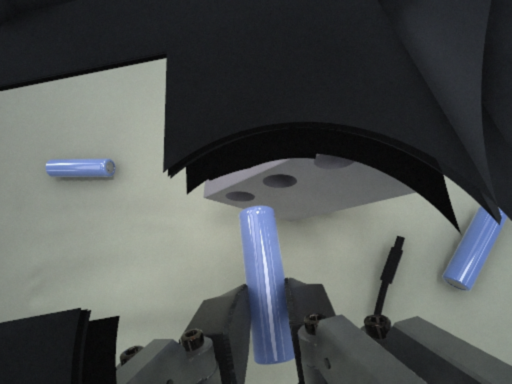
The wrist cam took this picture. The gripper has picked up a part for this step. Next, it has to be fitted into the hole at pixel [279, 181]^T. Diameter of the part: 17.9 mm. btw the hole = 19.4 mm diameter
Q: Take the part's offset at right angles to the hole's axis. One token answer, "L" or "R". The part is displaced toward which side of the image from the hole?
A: L

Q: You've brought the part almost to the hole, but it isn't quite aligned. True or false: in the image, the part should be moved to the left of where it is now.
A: False

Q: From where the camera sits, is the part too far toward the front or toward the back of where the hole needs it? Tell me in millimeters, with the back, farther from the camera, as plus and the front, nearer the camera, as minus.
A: -11.1 mm

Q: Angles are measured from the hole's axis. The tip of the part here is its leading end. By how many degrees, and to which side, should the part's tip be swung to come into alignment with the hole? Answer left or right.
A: 9 degrees, right

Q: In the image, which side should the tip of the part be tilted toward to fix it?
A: Right

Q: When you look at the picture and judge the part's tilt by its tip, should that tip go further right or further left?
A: The tip should go further right.
